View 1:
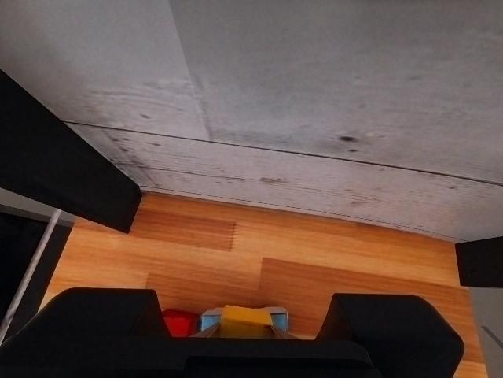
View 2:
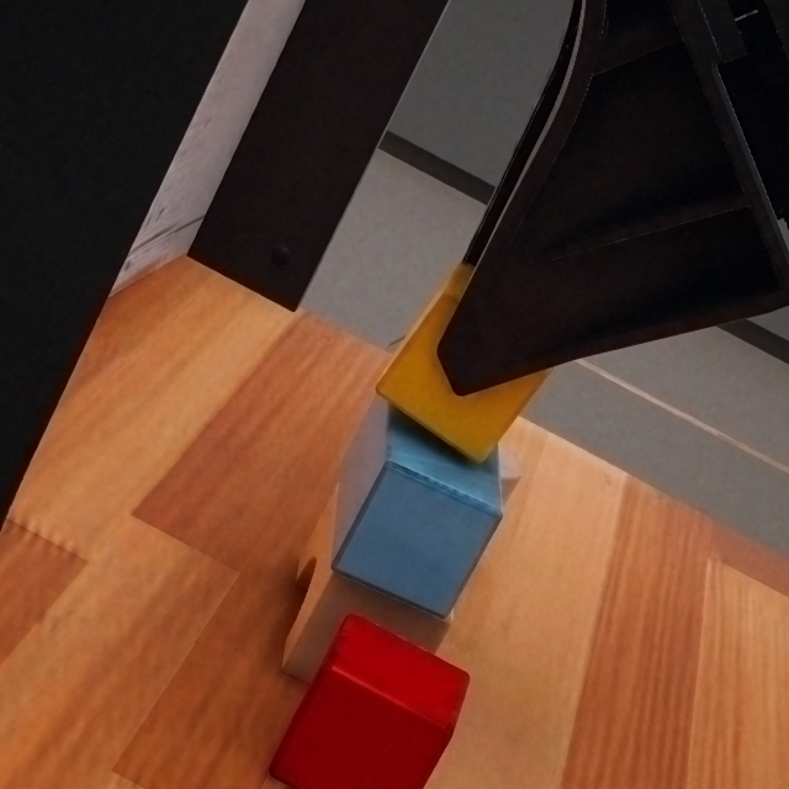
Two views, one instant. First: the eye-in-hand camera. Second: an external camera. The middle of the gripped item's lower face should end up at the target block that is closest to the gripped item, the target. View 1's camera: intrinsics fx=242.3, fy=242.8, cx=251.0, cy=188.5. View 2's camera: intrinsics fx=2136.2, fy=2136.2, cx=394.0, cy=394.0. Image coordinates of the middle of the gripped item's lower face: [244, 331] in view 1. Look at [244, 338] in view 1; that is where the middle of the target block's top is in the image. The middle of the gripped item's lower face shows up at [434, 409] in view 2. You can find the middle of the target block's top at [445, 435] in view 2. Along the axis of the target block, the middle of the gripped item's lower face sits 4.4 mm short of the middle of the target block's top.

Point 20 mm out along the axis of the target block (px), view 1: [243, 346]
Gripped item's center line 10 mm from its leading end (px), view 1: [244, 337]
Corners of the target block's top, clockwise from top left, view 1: [199, 315], [287, 312], [290, 362], [197, 365]
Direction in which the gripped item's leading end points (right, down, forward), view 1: [0.00, 0.20, 0.98]
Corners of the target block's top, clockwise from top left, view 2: [390, 362], [498, 411], [506, 515], [385, 461]
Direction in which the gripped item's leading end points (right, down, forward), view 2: [-0.56, 0.76, 0.33]
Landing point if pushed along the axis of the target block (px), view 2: [426, 425]
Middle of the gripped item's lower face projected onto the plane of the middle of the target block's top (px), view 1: [244, 329]

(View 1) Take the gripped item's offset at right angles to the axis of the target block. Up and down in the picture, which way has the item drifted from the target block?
Up

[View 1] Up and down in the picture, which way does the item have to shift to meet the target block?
Down

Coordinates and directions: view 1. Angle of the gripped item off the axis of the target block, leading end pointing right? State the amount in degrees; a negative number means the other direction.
1

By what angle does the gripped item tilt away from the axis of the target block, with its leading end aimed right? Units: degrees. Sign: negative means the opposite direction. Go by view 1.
1

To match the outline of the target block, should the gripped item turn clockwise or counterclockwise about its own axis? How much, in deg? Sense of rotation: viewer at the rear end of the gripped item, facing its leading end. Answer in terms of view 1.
9° counterclockwise

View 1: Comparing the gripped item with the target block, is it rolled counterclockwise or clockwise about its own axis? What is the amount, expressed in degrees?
9° clockwise

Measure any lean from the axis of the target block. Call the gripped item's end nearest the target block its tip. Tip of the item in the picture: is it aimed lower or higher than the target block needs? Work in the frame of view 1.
higher

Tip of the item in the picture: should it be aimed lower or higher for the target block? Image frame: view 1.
lower

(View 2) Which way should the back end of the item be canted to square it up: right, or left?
It should be canted left.

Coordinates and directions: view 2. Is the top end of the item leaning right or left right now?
Right
